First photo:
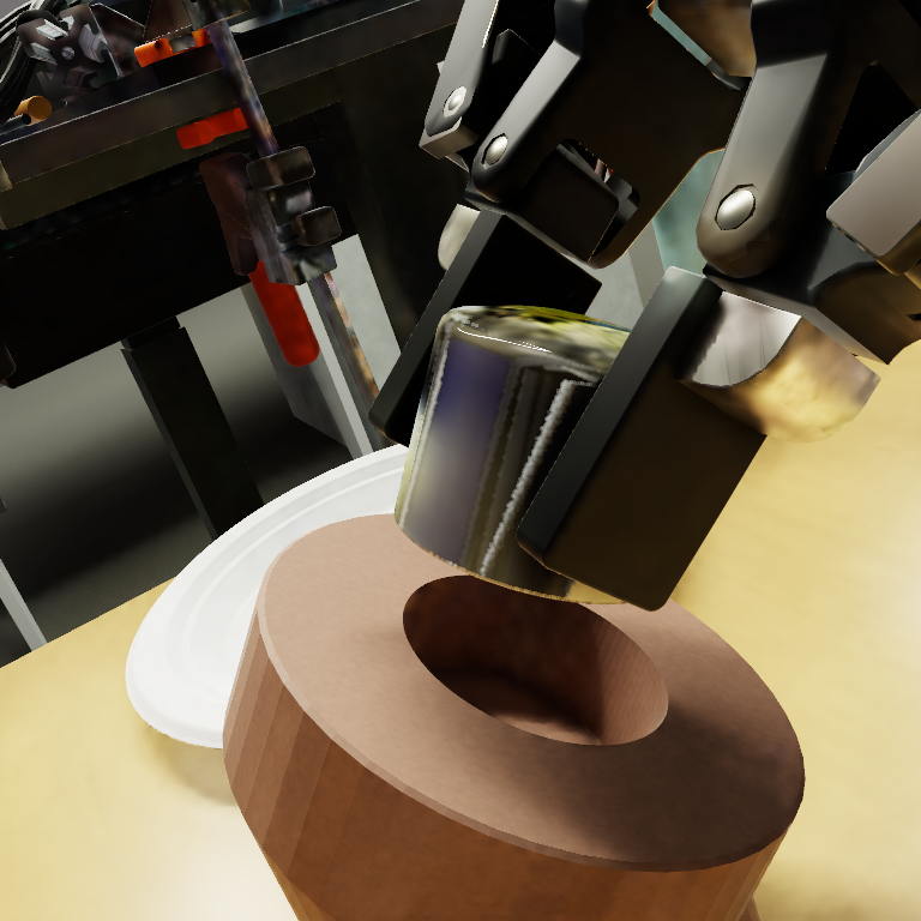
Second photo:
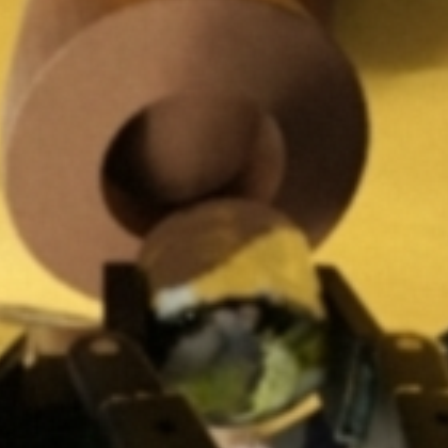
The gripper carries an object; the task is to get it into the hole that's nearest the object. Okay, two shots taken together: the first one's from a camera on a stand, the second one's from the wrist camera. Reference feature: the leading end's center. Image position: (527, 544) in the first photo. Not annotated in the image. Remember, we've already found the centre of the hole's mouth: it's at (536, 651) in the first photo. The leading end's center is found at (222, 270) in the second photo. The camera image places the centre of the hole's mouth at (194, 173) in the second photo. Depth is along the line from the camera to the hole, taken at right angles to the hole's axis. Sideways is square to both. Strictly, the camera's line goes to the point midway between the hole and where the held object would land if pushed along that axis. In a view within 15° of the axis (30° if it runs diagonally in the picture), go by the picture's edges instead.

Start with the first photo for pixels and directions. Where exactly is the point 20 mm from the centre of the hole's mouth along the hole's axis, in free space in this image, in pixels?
(579, 542)
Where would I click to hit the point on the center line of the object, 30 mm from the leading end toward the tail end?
(581, 339)
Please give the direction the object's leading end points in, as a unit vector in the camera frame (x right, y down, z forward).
[-0.23, 0.94, 0.25]
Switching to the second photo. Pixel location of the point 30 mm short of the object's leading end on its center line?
(236, 372)
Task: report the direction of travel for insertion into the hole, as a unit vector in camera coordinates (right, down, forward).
[-0.11, -0.60, 0.79]
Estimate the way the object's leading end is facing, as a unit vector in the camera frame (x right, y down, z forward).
[0.03, -0.61, 0.80]
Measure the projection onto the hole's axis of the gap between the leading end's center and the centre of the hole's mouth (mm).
20.8 mm
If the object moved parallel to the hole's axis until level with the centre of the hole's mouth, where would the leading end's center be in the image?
(201, 214)
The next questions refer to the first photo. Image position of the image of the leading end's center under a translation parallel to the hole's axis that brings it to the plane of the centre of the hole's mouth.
(481, 664)
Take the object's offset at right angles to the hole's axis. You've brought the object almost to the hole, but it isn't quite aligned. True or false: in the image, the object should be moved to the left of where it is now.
False
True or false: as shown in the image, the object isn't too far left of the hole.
False
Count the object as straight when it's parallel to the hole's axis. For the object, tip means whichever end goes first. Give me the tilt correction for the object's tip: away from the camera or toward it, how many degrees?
Away from the camera, 6°
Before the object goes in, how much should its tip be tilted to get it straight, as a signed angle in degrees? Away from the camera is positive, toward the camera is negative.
+6°
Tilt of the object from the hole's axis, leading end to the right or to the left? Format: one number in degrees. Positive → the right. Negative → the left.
6
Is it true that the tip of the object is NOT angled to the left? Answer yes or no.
yes
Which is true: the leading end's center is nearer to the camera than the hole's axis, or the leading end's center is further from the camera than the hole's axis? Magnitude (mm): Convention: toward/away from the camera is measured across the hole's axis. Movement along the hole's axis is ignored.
Nearer, 9.9 mm
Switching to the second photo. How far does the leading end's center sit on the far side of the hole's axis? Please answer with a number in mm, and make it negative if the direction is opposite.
12.0
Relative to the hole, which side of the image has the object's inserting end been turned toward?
Right
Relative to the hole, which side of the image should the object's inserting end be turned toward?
Left
